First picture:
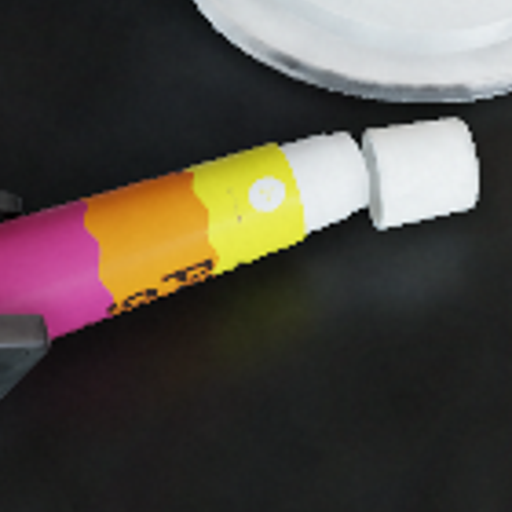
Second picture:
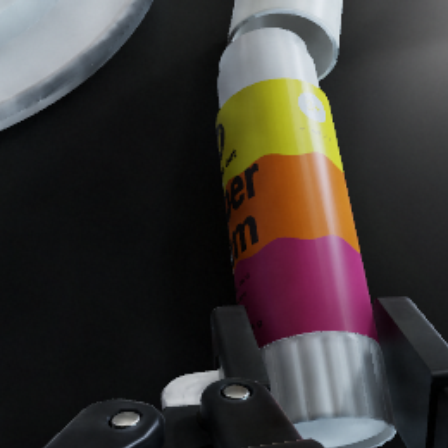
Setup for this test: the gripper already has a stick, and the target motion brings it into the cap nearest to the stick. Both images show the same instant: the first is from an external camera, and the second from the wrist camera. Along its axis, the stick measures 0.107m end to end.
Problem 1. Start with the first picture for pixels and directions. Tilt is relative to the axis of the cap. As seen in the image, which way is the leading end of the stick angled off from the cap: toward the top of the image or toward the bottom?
top
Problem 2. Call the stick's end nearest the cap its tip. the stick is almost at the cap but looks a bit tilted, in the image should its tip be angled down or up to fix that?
its tip should be angled down.
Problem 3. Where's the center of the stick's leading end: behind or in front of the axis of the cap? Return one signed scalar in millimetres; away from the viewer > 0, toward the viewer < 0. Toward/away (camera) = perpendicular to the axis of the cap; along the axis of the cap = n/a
+2.2
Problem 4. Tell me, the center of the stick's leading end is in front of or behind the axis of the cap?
behind
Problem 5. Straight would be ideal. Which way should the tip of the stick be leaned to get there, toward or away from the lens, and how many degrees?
Toward the lens, 10°
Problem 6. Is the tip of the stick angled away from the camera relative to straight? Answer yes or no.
yes
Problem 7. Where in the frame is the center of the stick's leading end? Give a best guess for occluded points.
x=354, y=168
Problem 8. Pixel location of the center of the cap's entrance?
x=371, y=179
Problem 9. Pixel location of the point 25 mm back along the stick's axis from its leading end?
x=270, y=197
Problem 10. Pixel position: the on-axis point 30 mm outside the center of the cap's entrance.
x=265, y=198
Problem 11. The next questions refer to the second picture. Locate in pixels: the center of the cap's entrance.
x=281, y=52
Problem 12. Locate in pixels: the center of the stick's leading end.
x=262, y=60
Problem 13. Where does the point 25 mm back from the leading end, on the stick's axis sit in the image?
x=274, y=132
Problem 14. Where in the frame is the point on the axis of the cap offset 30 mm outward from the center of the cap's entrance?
x=269, y=140
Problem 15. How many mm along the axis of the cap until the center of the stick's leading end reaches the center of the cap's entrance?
4.4 mm
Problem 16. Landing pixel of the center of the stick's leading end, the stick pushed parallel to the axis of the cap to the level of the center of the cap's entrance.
x=264, y=48
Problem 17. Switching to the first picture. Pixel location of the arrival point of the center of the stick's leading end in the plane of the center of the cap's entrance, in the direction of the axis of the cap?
x=368, y=166
